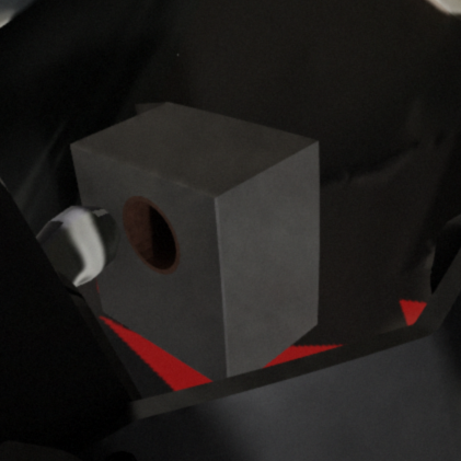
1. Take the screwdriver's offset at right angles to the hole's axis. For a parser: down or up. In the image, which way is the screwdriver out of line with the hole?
up
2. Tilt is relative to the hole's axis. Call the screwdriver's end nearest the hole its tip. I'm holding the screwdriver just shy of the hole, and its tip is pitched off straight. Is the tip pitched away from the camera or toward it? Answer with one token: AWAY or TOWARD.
AWAY
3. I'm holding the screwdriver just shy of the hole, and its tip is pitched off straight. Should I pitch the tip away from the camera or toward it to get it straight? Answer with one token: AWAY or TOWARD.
TOWARD
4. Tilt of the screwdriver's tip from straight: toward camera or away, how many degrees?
Away, 6°
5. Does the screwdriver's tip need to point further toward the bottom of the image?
Yes
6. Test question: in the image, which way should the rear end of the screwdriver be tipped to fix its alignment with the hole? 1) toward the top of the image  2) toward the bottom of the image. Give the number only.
1
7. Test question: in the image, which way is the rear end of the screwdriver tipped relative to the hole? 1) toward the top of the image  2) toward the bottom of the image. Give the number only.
2
